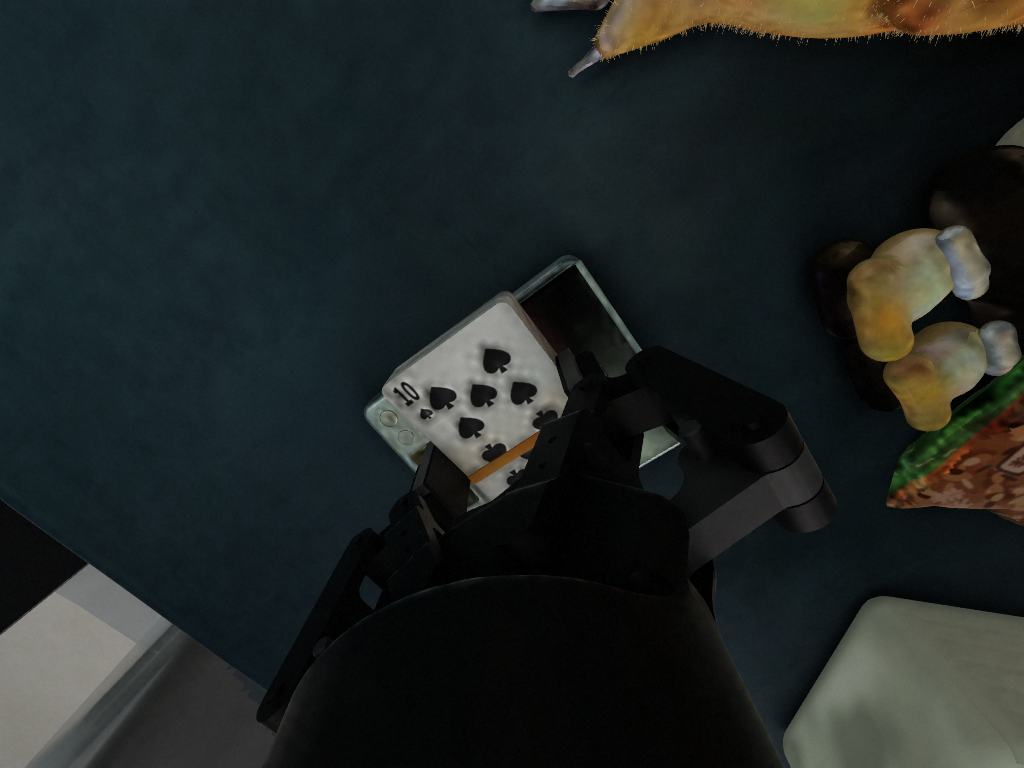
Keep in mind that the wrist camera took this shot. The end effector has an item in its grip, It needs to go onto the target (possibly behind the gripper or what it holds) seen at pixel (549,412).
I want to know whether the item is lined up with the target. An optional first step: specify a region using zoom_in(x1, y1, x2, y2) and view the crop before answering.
zoom_in(180, 10, 780, 610)
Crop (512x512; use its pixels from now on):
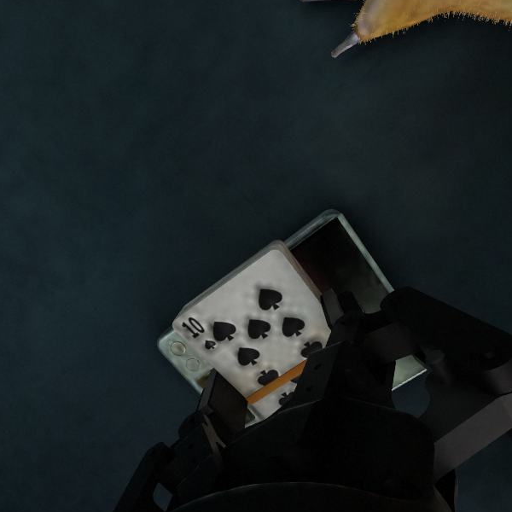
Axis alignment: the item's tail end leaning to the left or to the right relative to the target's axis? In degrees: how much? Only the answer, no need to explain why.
7° right
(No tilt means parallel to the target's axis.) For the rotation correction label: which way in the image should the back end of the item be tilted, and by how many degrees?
Left, 7°
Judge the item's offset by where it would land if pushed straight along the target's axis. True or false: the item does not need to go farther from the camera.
False
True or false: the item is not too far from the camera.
True
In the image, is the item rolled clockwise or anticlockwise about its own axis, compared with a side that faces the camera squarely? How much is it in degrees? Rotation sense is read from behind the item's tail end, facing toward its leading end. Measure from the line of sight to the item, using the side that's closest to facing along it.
27° anticlockwise
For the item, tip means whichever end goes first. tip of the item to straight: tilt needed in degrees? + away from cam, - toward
+9°
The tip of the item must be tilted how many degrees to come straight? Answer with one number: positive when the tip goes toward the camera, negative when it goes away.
-9°
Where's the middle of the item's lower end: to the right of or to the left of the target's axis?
Left
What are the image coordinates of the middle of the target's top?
(315, 343)
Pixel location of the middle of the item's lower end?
(282, 337)
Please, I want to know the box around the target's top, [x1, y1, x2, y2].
[189, 214, 439, 445]
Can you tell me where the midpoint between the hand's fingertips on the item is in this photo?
(281, 346)
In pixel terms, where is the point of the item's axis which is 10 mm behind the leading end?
(284, 348)
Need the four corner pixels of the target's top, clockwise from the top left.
(189, 325), (340, 214), (439, 360), (294, 445)
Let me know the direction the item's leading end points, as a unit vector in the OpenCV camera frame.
[-0.09, -0.48, 0.87]
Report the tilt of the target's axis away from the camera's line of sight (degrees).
24
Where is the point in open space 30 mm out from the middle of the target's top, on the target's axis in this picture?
(318, 368)
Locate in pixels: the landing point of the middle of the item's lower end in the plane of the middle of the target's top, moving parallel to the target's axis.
(283, 325)
